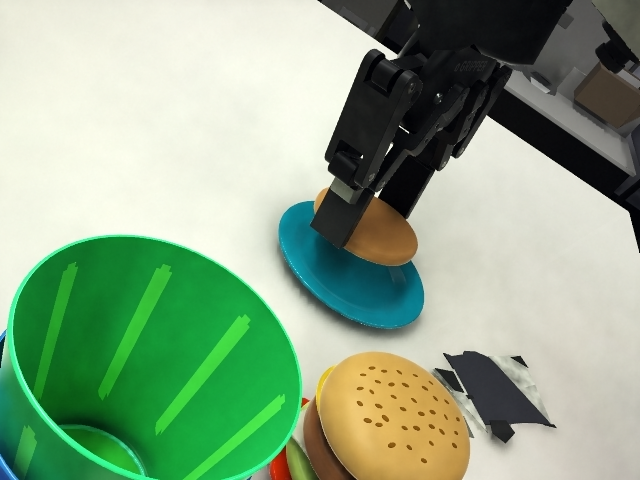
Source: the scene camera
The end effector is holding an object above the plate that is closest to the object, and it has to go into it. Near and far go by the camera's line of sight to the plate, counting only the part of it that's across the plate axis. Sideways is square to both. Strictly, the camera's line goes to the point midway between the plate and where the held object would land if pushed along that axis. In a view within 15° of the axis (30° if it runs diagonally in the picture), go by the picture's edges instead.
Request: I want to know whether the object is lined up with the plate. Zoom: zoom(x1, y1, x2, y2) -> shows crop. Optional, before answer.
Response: zoom(180, 100, 480, 400)
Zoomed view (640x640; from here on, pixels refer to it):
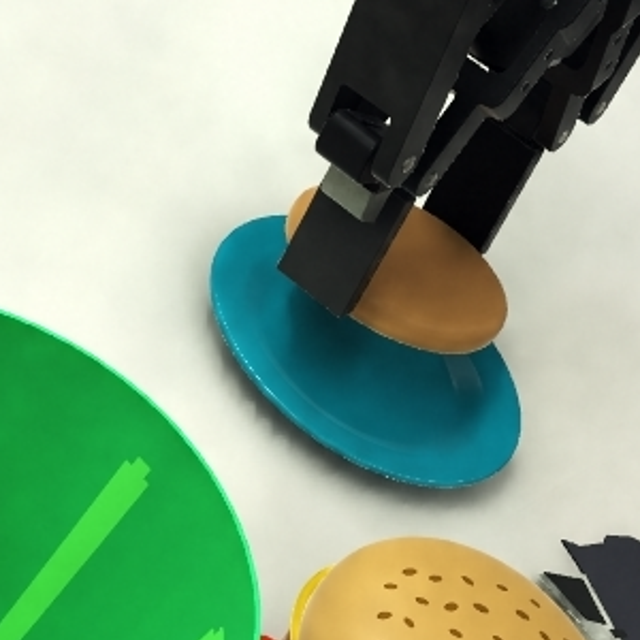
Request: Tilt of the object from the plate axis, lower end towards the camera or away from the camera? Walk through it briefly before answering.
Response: Lower end at [388, 279]
10 mm back along its center line: [406, 251]
If it were straight, that would be at [408, 254]
The difference has a component of 1.2 px away from the camera
At about 1.8 px/mm, that's 1.2 / 1.8 = 0.7 mm
Its rear end leans asin(0.7 / 10) = 4° that way, so its lower end points towards the camera
So: Towards
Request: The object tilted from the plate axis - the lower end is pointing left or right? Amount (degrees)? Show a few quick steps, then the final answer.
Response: Lower end at [388, 279]
10 mm back along its center line: [406, 251]
If it were straight, that would be at [408, 254]
The difference has a component of 3.4 px left
At about 3.7 px/mm, that's 3.4 / 3.7 = 0.9 mm
Its rear end leans asin(0.9 / 10) = 5° that way, so its lower end points right
So: Right, 5 degrees
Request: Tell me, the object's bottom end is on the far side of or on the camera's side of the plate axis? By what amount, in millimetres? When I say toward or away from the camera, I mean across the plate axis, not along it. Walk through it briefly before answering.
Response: Lower end at [388, 279], plate at [371, 340]
Gap along the axis ≈ 18.6 mm
Pushed straight in, it lands at [354, 325]
Its miss has a component of 1.8 px away from the camera
Scale that way ≈ 1.92 px/mm
Offset = 1.8 / 1.92 = 0.9 mm
So: Far side, 0.9 mm
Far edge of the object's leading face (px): [419, 241]
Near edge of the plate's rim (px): [313, 417]
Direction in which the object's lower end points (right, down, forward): [-0.44, 0.76, 0.48]
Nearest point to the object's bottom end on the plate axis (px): [406, 295]
